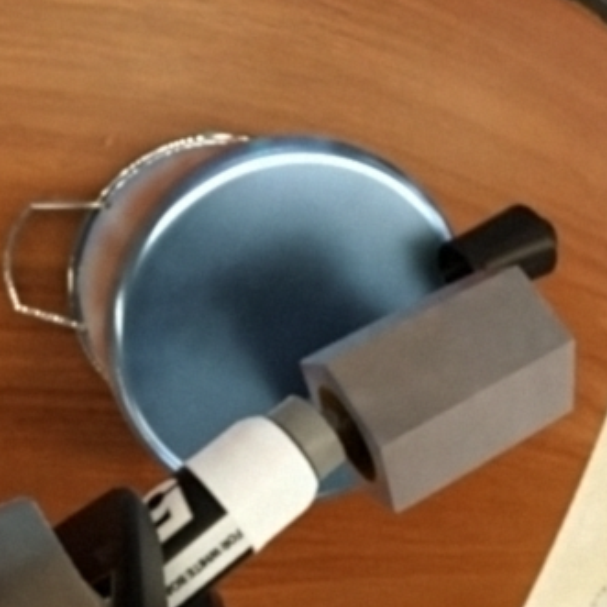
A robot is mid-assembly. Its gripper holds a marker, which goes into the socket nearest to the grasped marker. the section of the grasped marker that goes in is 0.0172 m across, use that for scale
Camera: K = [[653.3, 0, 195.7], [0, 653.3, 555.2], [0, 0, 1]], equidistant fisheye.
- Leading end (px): [335, 413]
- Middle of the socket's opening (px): [346, 434]
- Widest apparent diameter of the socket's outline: 111 px
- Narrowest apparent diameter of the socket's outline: 25 px
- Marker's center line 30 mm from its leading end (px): [185, 536]
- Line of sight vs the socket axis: 77°
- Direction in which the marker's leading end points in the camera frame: [0.77, -0.63, 0.02]
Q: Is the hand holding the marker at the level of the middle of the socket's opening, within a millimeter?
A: Yes
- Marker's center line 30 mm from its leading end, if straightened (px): [166, 508]
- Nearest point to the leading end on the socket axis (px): [341, 437]
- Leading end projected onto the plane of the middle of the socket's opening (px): [340, 411]
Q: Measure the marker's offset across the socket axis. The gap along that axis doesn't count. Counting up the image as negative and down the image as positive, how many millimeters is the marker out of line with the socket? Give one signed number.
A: -3.7 mm
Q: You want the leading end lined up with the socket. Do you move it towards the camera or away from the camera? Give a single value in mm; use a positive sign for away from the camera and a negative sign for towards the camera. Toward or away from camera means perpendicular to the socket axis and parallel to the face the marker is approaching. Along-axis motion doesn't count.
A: 4.2
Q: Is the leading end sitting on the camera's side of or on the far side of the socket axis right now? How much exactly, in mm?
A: Camera's side, 4.2 mm
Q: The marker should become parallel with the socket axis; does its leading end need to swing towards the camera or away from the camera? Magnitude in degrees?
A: Towards, 5°
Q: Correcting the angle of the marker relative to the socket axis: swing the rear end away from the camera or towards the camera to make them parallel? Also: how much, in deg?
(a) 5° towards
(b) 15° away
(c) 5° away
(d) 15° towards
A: c
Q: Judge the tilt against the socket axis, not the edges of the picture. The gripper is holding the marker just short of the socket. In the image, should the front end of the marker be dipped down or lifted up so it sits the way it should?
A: down
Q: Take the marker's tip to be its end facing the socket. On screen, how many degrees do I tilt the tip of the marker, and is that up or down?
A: 10°, down
